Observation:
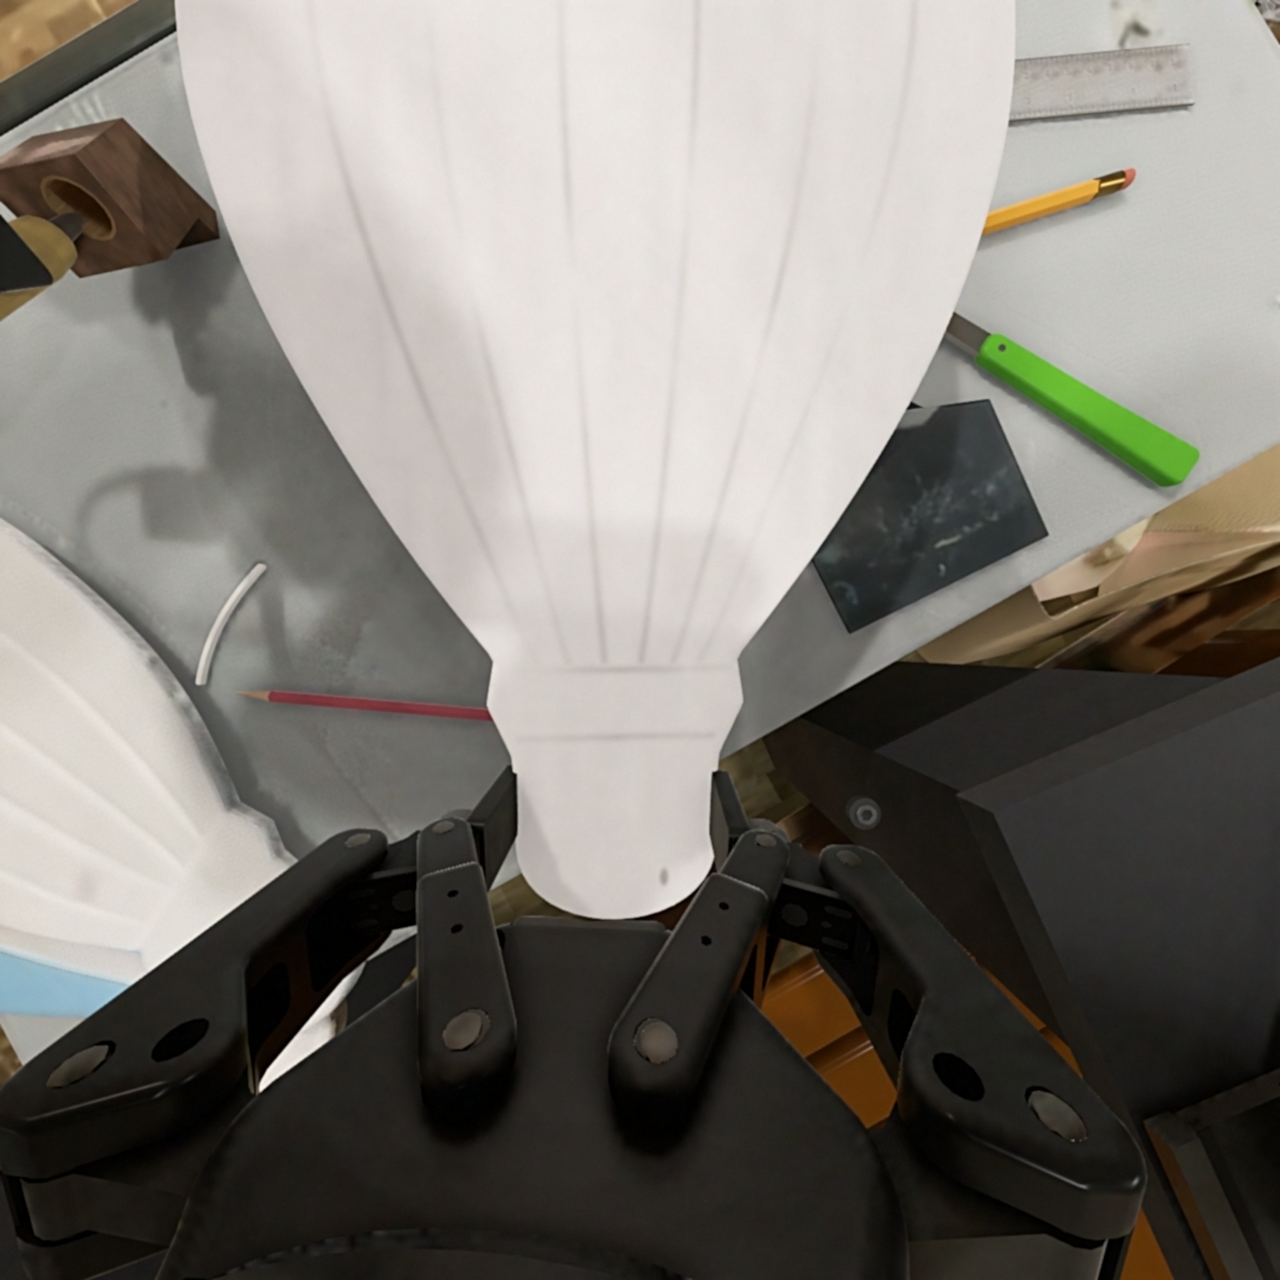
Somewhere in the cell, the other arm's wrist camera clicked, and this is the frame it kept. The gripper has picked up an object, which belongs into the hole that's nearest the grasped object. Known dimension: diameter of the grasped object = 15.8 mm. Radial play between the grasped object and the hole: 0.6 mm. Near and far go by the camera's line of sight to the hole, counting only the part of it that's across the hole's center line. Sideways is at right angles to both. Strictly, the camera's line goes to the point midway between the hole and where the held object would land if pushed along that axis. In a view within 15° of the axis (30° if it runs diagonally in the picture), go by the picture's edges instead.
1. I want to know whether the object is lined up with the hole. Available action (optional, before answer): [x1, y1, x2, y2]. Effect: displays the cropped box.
[20, 160, 140, 280]
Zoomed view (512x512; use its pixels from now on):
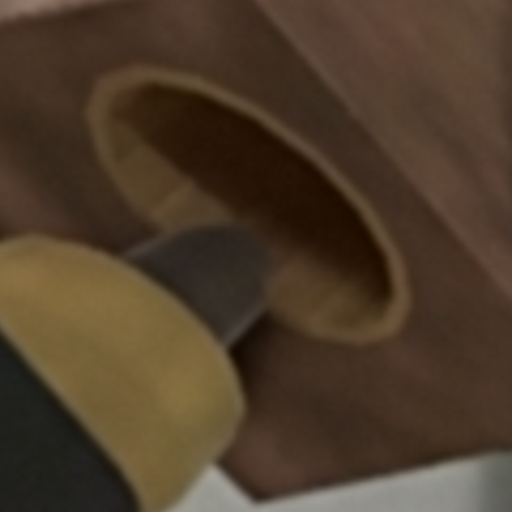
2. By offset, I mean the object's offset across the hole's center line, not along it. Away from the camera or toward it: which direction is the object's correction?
Toward the camera.
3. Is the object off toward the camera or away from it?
away
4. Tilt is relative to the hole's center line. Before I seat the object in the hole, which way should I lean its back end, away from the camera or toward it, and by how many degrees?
Toward the camera, by 8 degrees.
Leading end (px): [249, 247]
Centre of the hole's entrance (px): [254, 211]
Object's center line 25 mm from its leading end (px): [93, 363]
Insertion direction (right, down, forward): [-0.21, -0.86, 0.47]
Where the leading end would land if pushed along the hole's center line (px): [254, 242]
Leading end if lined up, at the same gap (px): [249, 215]
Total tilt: 8°
